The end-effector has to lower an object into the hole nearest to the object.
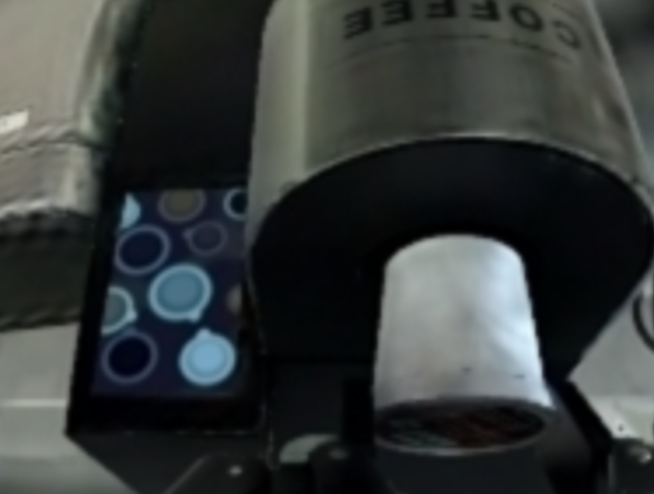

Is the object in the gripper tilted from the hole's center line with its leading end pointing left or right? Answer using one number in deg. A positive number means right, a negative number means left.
+2

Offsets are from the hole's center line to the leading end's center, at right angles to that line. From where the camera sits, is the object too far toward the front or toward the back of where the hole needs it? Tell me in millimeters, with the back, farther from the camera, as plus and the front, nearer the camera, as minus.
-18.4 mm

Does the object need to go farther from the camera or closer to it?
Farther from the camera, by 18.4 mm.

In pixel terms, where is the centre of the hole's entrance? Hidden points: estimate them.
[452, 274]

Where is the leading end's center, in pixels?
[453, 265]

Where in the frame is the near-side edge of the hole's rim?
[447, 221]

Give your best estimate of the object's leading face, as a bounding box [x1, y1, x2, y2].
[387, 230, 519, 295]

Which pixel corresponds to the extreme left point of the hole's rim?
[358, 282]

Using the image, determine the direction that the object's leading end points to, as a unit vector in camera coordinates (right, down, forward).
[0.03, -0.95, 0.31]

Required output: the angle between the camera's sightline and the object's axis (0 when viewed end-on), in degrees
61

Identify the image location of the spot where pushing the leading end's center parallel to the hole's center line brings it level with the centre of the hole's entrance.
[451, 240]

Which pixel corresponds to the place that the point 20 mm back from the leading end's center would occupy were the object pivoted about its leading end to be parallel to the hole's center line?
[458, 333]
